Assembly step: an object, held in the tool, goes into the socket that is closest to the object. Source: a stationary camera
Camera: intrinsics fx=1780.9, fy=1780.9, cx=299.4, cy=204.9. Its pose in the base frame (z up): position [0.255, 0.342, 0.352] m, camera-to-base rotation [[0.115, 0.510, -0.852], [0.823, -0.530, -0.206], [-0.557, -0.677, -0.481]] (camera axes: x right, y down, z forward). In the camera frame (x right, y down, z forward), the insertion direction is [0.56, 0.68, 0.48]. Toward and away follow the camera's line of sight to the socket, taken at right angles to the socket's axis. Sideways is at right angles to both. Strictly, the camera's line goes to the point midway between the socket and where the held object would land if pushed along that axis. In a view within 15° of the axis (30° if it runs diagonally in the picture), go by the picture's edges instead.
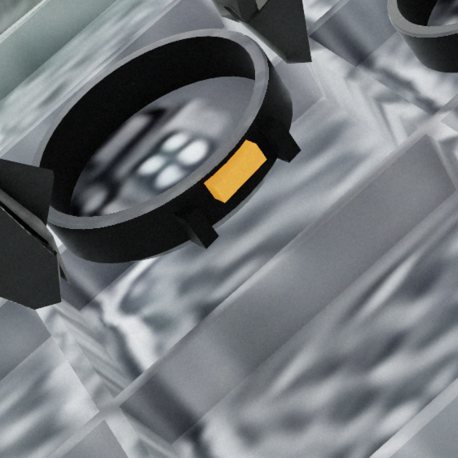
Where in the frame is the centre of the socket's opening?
x=213, y=208
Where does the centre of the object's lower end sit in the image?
x=180, y=171
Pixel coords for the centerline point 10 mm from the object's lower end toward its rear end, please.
x=150, y=131
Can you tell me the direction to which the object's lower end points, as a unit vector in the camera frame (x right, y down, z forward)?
[0.46, 0.67, 0.58]
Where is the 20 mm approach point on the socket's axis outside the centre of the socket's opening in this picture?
x=144, y=128
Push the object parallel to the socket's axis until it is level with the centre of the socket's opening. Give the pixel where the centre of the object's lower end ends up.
x=212, y=208
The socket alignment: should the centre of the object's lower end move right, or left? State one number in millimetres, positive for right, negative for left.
0
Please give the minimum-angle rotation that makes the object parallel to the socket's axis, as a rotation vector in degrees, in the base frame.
[6, -6, 0]
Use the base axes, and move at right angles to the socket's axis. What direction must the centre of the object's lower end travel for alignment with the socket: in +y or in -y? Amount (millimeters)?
0 mm
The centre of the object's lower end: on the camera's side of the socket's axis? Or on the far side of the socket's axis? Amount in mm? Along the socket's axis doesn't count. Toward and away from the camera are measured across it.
0 mm
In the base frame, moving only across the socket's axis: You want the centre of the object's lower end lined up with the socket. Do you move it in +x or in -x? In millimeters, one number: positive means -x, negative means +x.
0
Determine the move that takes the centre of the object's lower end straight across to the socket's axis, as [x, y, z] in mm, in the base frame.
[0.2, 0.2, 0.0]
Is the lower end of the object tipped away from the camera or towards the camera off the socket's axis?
away
